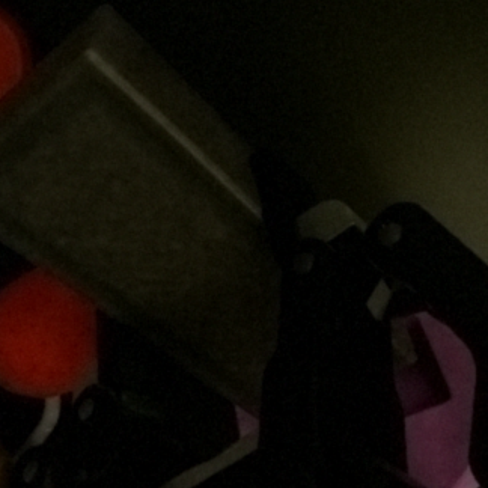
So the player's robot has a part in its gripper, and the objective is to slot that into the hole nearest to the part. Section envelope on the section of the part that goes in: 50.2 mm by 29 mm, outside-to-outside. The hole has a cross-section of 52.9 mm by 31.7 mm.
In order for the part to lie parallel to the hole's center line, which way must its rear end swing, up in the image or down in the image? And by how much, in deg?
10 degrees down
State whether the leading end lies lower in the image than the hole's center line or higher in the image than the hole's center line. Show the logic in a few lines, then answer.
Leading end at (342, 366), hole at (357, 383)
Gap along the axis ≈ 9.4 mm
Pushed straight in, it lands at (350, 378)
Its miss has a component of 6.5 px up in the image
Scale that way ≈ 2.93 px/mm
Offset = 6.5 / 2.93 = 2.2 mm
Answer: Higher
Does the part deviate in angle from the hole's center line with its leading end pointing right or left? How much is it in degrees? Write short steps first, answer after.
Leading end at (342, 366)
50 mm back along its center line: (239, 279)
If it were straight, that would be at (287, 289)
The difference has a component of 54.4 px left
At about 3.52 px/mm, that's 54.4 / 3.52 = 15.5 mm
Its rear end leans asin(15.5 / 50) = 18° that way, so its leading end points right
Answer: 18 degrees right
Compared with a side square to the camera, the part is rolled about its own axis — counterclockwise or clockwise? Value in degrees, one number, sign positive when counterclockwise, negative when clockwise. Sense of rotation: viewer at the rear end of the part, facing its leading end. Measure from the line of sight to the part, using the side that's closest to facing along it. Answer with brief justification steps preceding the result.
Across its leading end, its midline runs from (281, 404) to (408, 327)
Square to the camera, that would run from (292, 429) to (391, 305)
So it's rolled about 28° clockwise
Answer: -28
